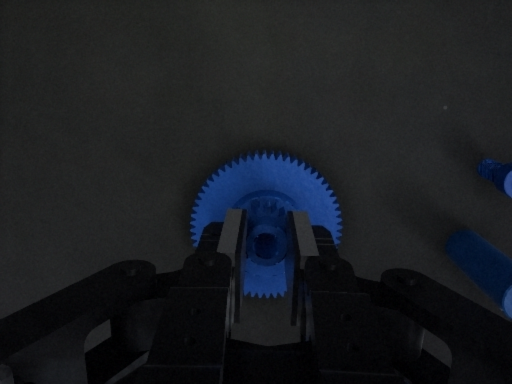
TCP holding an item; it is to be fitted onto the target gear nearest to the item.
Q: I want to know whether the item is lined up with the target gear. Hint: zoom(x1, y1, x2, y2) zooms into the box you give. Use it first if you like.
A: zoom(190, 120, 370, 300)
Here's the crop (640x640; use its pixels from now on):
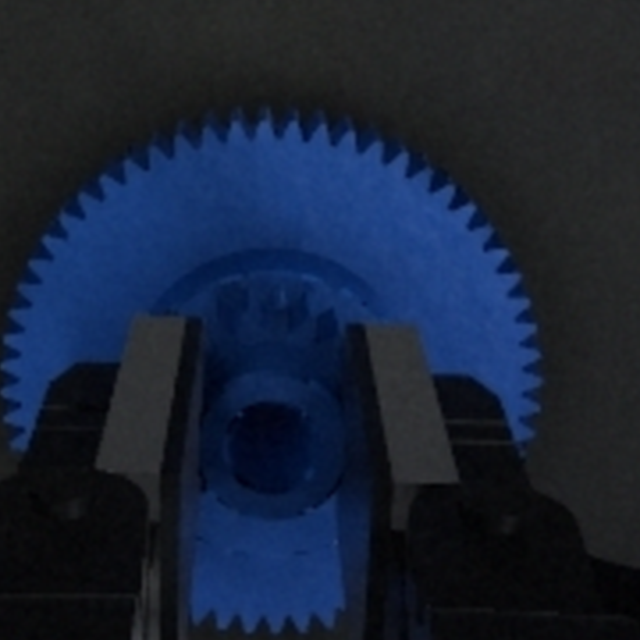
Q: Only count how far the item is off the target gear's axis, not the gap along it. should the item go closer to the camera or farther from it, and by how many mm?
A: farther from the camera, 4.5 mm
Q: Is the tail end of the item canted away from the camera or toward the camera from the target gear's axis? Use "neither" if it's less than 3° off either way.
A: neither
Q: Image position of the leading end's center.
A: (268, 383)
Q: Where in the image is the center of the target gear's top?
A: (271, 418)
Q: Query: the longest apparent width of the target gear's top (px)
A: 304
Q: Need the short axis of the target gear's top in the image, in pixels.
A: 286
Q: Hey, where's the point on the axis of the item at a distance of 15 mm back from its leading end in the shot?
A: (271, 429)
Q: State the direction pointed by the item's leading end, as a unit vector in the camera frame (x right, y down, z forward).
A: [0.00, -0.23, 0.97]
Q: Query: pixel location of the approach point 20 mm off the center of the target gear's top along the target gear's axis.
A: (273, 490)
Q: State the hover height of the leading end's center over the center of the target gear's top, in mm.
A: 1.5
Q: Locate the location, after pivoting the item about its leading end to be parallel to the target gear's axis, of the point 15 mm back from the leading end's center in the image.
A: (269, 433)
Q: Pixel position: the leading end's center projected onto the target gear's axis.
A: (271, 423)
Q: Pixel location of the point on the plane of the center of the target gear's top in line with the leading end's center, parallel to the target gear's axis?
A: (268, 379)
